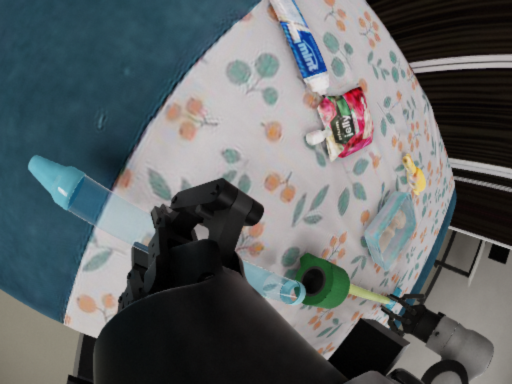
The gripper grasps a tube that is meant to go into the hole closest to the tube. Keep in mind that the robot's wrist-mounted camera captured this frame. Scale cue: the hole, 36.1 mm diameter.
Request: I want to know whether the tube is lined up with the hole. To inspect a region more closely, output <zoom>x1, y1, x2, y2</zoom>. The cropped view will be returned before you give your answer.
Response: <zoom>210, 220, 350, 360</zoom>
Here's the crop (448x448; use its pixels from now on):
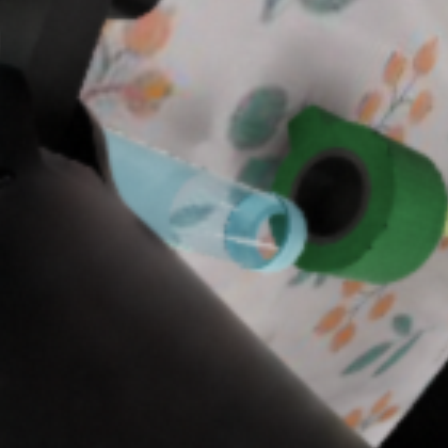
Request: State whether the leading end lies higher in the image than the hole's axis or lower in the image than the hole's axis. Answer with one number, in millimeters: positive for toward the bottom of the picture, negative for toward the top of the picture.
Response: 22.7
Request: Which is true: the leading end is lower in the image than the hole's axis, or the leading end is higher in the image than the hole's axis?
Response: Lower
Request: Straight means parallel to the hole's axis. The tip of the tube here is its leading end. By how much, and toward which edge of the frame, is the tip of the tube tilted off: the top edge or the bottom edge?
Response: 2° toward the bottom edge
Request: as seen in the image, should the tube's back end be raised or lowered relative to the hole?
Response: it should be lowered.
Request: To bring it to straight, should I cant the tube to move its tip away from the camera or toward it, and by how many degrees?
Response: Tip toward the camera, 3°
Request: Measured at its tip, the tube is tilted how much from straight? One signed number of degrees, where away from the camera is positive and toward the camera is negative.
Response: +3°
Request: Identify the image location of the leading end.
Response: (276, 236)
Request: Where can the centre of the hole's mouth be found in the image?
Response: (328, 195)
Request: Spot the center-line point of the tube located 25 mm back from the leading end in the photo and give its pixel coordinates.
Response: (237, 224)
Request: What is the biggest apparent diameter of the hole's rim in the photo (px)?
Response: 84 px
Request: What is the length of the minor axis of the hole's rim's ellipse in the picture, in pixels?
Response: 64 px
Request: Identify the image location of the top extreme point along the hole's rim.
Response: (341, 156)
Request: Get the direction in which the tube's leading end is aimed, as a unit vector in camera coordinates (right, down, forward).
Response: [0.70, 0.49, 0.51]
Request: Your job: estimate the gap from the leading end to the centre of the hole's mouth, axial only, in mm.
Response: 23.8 mm
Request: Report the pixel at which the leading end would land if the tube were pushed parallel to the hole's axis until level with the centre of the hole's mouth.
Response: (312, 246)
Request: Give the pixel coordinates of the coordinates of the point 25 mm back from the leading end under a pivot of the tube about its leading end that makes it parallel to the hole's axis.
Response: (234, 225)
